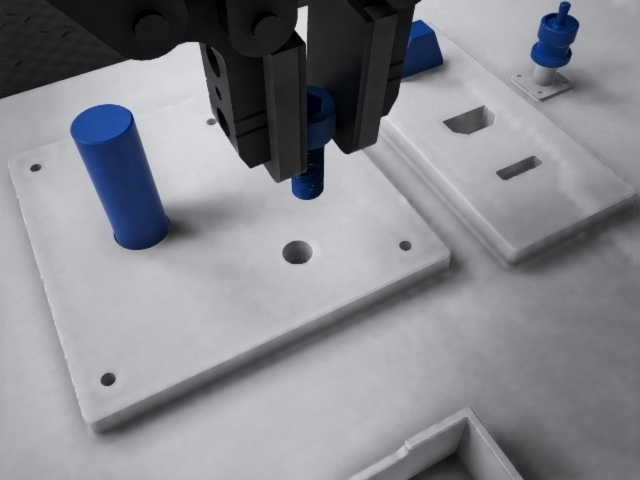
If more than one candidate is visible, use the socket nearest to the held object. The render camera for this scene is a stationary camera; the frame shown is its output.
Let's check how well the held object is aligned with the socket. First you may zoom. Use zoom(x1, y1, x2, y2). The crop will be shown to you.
zoom(230, 80, 470, 320)
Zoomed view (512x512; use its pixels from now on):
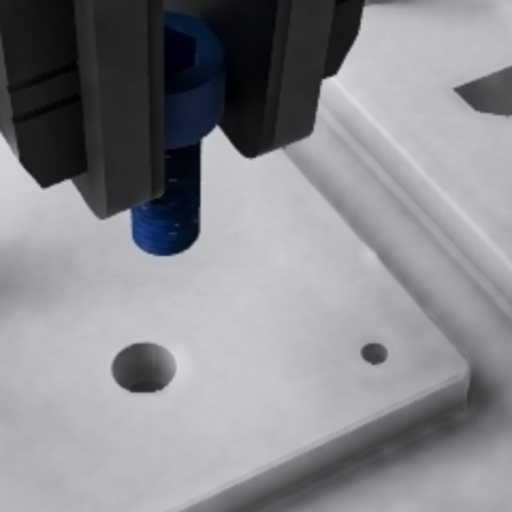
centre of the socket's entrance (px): [144, 367]
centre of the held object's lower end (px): [165, 230]
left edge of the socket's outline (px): [112, 369]
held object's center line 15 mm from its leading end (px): [164, 142]
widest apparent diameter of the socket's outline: 64 px
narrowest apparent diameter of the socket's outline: 50 px
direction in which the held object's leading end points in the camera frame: [-0.01, 0.59, 0.81]
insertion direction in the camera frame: [0.03, 0.64, 0.77]

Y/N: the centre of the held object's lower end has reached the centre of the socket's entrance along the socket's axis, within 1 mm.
no
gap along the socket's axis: 30.0 mm
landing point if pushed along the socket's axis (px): [175, 384]

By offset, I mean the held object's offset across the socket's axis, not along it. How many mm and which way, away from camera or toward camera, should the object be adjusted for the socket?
3.5 mm away from the camera.

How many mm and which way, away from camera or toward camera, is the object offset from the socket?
3.5 mm toward the camera.

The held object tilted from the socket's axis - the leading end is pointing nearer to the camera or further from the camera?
further

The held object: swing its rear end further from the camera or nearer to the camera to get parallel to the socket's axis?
further

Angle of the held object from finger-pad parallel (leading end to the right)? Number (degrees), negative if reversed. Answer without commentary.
0
